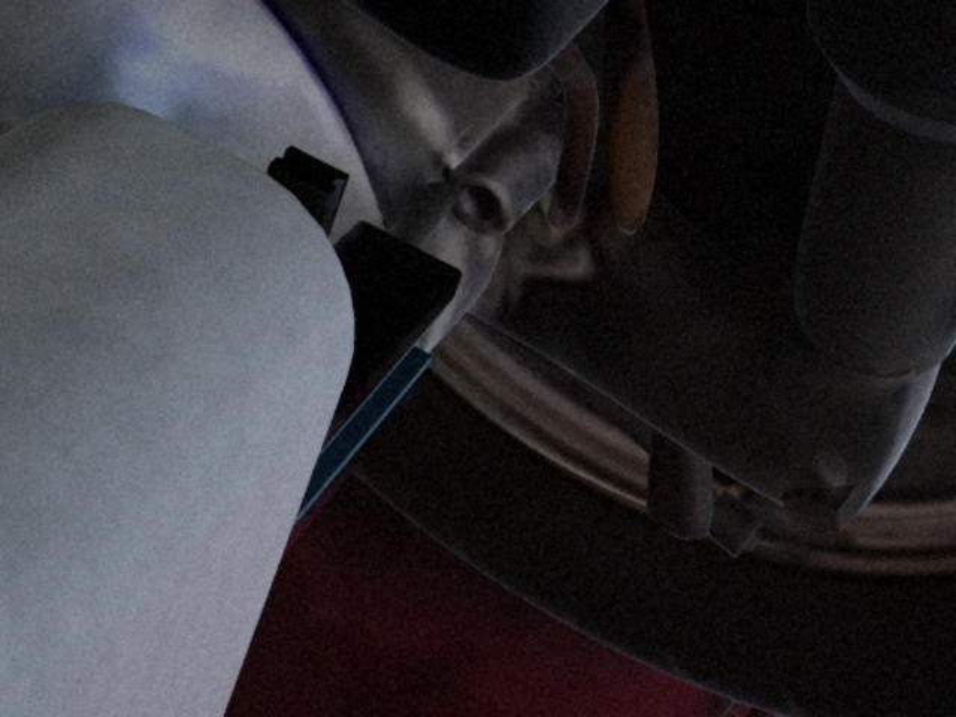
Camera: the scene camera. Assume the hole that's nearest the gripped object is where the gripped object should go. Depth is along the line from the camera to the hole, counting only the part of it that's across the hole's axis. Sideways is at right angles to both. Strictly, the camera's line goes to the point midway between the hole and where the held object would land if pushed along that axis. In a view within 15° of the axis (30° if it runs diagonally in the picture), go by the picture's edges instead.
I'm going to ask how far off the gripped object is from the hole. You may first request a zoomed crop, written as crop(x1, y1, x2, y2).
crop(320, 80, 530, 290)
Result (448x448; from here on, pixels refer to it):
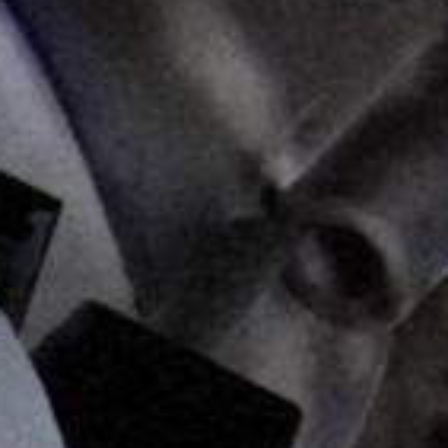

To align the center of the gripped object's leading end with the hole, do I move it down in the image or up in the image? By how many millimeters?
Down, 5.9 mm

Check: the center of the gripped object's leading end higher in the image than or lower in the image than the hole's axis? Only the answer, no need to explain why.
Higher

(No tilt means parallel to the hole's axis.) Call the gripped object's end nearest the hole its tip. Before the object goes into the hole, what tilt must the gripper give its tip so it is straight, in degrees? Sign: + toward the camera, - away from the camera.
+16°

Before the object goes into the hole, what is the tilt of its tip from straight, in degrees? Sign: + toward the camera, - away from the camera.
-16°

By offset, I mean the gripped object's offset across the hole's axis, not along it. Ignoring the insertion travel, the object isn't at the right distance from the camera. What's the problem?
It's too far from the camera.

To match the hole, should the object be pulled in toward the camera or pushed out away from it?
Pulled in
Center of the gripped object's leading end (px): (256, 244)
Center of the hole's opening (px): (334, 263)
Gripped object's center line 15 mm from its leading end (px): (192, 325)
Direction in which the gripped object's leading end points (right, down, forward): [0.34, -0.50, 0.80]
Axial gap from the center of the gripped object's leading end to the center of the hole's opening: 3.1 mm
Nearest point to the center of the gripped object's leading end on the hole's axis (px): (314, 283)
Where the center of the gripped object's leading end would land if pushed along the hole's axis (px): (276, 224)
